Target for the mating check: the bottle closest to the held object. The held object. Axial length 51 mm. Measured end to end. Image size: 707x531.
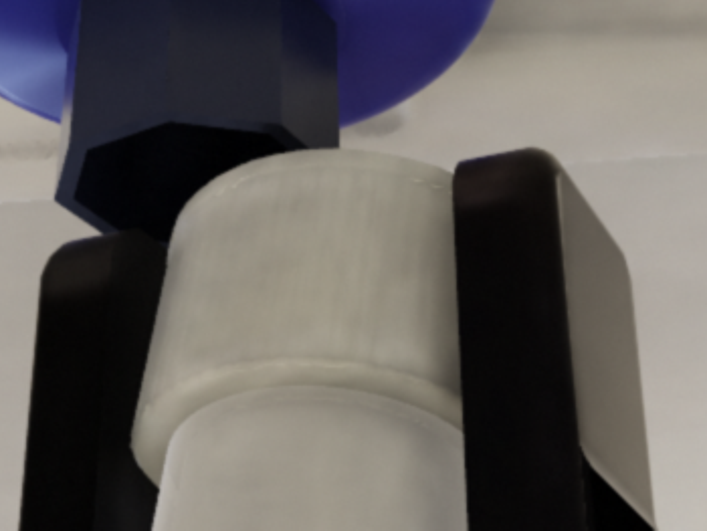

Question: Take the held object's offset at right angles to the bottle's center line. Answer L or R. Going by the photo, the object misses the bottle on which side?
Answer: R
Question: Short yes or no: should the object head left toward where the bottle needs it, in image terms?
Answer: Yes
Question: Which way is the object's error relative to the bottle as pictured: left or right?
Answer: Right
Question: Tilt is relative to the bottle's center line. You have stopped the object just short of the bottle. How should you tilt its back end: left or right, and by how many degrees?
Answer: Right, 8°
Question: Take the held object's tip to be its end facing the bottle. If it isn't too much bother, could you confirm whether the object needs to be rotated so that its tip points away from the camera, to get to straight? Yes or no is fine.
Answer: No
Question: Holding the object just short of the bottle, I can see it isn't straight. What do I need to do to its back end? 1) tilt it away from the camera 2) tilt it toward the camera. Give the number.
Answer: 1
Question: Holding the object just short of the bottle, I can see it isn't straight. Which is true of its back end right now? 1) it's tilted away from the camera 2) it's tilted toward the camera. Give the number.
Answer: 2
